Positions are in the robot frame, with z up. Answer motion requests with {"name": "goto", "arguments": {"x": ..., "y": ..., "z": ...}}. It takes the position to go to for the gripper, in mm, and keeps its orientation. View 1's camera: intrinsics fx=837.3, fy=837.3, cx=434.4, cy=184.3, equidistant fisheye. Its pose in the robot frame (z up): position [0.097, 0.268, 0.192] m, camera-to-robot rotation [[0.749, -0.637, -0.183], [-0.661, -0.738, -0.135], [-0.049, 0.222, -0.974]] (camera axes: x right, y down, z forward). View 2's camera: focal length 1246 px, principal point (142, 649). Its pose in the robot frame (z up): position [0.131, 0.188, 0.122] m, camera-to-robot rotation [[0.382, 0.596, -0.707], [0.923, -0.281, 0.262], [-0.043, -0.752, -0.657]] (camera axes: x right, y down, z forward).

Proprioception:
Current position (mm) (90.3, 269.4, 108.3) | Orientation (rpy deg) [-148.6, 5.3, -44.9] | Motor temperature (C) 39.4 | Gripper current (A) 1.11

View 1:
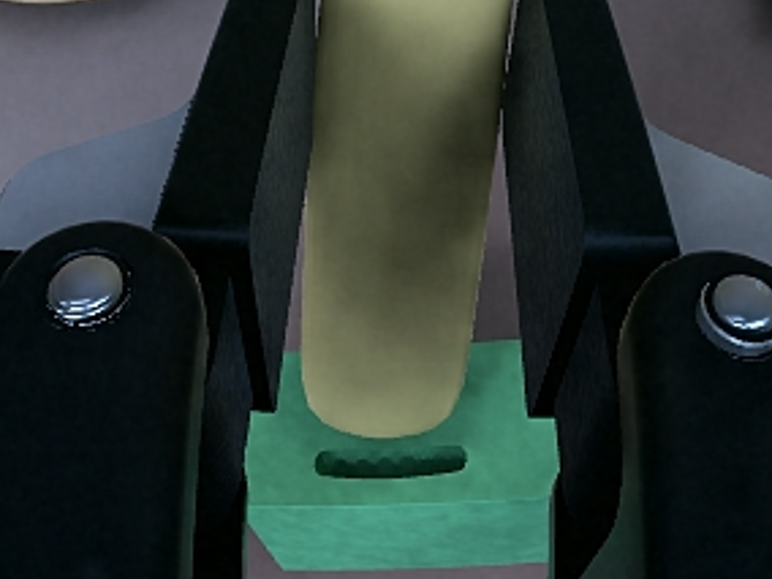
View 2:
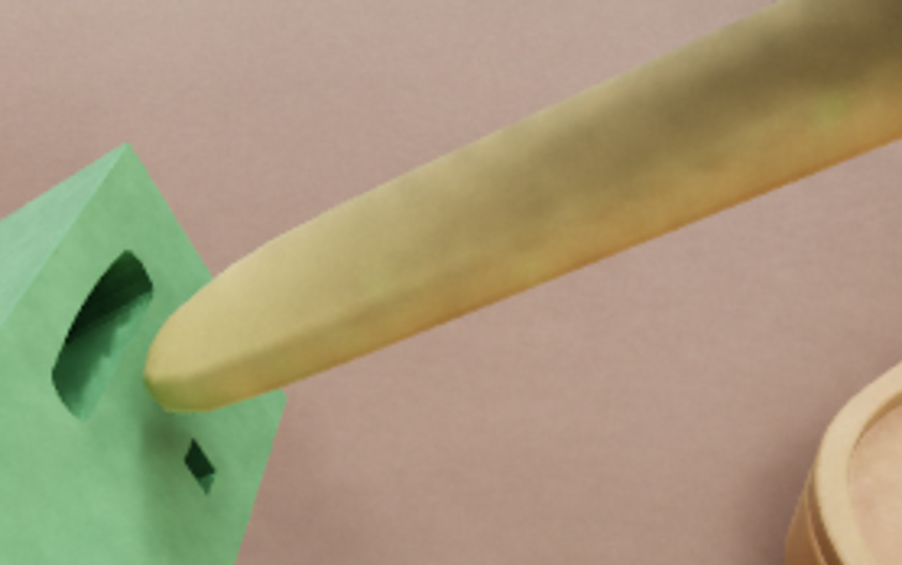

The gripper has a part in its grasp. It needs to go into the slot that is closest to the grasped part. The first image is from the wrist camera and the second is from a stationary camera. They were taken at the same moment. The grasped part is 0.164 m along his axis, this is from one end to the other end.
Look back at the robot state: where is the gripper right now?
(90.3, 269.4, 108.3)
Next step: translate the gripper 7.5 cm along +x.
{"name": "goto", "arguments": {"x": 165.3, "y": 269.4, "z": 108.3}}
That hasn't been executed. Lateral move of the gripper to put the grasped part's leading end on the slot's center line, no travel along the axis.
{"name": "goto", "arguments": {"x": 90.2, "y": 266.4, "z": 112.4}}
